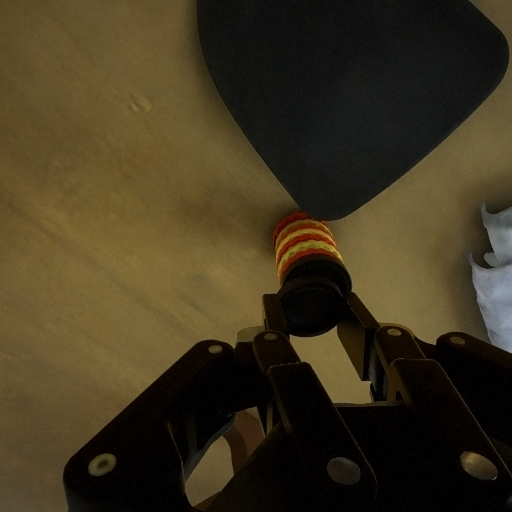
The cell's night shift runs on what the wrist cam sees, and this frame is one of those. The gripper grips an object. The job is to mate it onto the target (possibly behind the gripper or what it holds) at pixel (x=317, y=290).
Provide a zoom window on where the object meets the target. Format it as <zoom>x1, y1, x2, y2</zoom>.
<zoom>200, 210, 370, 380</zoom>
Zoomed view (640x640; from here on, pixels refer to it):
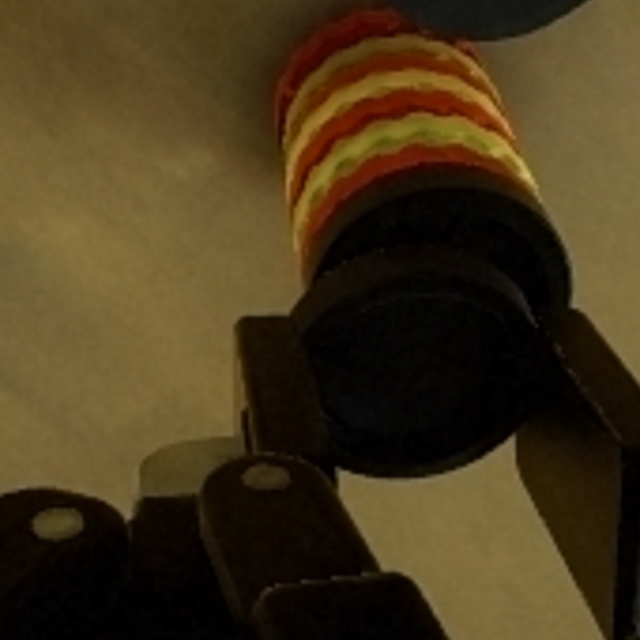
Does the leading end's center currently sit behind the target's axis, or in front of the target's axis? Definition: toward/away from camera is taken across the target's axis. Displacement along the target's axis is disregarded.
Behind
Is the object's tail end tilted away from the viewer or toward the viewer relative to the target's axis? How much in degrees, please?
Away, 3.0°
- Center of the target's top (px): (440, 304)
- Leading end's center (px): (404, 348)
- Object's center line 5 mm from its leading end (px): (412, 375)
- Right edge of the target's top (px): (573, 267)
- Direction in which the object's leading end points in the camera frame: [-0.06, -0.53, 0.85]
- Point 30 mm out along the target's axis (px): (494, 471)
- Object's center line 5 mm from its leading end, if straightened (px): (411, 374)
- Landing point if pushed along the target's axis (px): (401, 338)
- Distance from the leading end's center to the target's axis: 6.5 mm
